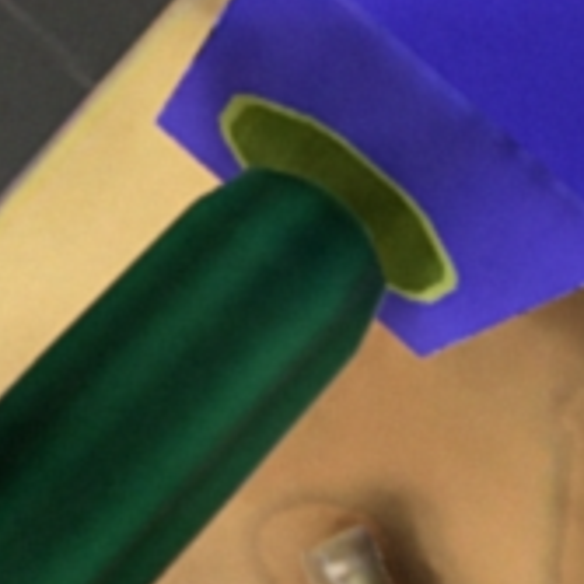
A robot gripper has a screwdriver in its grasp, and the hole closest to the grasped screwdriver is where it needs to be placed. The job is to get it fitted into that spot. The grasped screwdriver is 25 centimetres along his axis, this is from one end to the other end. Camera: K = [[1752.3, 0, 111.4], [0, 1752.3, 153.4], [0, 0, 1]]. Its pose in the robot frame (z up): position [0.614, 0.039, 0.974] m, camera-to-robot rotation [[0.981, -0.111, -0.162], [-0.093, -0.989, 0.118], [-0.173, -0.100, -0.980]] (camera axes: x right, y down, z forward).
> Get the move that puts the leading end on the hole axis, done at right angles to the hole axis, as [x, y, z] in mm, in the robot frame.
[-1.0, 0.3, -1.5]

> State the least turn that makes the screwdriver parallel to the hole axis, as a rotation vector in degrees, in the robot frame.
[-3, 4, 3]

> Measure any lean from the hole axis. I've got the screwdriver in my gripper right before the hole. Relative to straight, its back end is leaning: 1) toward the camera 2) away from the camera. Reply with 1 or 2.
2

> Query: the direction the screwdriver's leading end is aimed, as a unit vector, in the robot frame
[0.72, 0.65, -0.23]

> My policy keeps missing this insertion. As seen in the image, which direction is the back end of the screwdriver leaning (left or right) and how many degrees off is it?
Left, 2 degrees

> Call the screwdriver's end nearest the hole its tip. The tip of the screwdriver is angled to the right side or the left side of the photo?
It is angled to the right side.

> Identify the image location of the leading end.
(335, 210)

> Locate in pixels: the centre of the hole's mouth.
(334, 200)

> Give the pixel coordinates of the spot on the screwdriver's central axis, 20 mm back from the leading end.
(202, 353)

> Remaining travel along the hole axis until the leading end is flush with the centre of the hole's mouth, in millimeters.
1.3 mm

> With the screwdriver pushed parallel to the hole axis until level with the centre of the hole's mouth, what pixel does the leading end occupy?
(343, 201)
